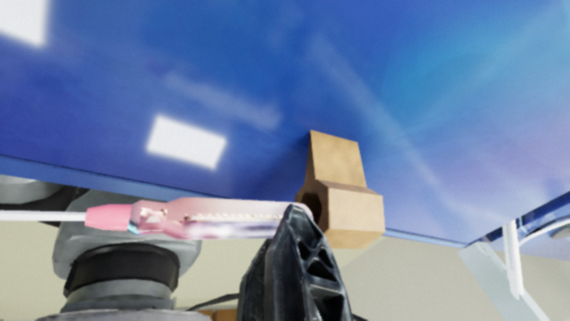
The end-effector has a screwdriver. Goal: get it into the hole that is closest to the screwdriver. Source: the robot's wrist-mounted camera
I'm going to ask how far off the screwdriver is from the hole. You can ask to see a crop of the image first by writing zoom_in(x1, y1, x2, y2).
zoom_in(180, 110, 380, 310)
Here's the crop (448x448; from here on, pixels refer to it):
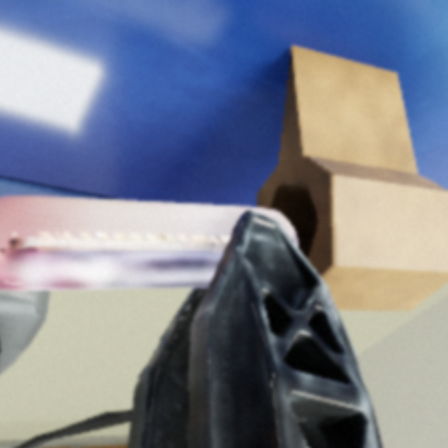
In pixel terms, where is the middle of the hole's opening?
(290, 224)
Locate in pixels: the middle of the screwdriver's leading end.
(282, 247)
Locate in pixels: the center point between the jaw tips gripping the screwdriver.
(239, 241)
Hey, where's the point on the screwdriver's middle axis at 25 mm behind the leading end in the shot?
(188, 245)
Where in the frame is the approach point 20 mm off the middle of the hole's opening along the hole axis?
(212, 217)
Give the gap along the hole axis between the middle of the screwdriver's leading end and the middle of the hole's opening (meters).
0.0016 m
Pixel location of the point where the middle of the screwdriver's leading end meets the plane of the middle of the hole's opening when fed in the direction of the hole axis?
(288, 247)
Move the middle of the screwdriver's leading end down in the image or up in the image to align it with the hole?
up
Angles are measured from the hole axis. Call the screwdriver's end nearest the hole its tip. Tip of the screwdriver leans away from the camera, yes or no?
Yes
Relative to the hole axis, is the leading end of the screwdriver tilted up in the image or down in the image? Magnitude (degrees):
up, 2°
